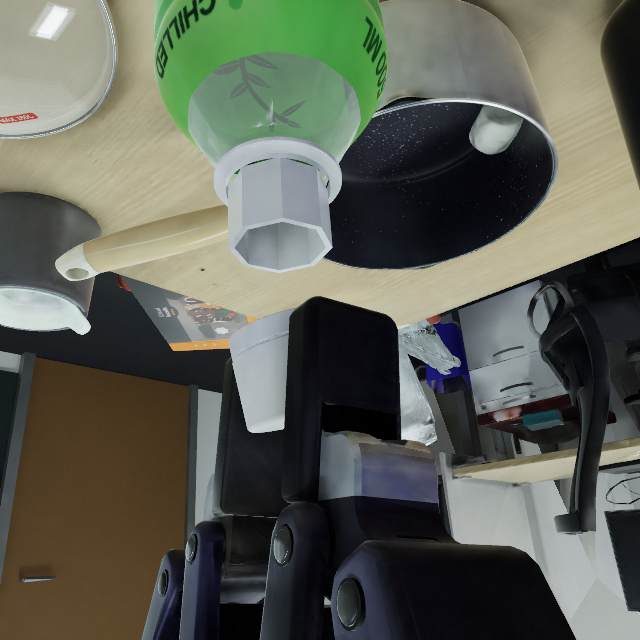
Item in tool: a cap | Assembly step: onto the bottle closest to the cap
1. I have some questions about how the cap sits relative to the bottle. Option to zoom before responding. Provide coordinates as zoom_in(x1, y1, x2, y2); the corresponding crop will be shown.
zoom_in(200, 150, 440, 390)
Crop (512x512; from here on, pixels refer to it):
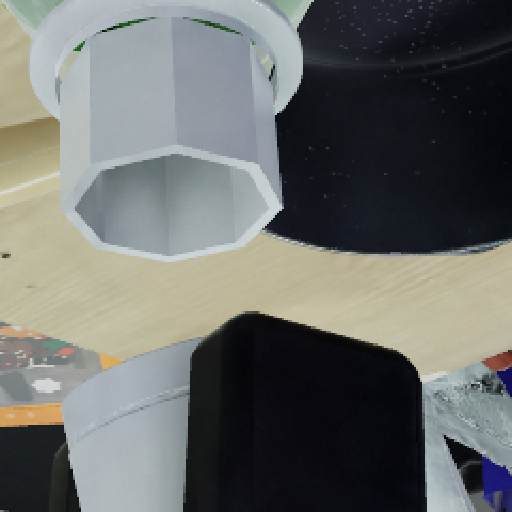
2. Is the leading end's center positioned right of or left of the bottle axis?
right
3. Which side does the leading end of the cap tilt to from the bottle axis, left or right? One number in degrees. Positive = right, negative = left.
-11
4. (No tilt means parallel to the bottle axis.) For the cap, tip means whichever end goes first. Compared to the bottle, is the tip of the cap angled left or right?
Left.
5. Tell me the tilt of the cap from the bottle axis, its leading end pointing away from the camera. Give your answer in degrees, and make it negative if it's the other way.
-8
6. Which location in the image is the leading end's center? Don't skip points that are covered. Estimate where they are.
[200, 376]
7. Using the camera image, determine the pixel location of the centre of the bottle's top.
[172, 209]
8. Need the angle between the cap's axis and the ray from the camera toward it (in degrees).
75
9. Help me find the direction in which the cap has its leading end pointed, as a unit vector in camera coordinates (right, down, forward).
[-0.25, -0.94, 0.25]
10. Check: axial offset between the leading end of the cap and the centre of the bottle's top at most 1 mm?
no
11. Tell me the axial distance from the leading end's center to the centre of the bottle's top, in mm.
20
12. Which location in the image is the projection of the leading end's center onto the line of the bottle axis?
[179, 375]
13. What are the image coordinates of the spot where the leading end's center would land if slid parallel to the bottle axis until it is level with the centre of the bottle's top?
[191, 210]
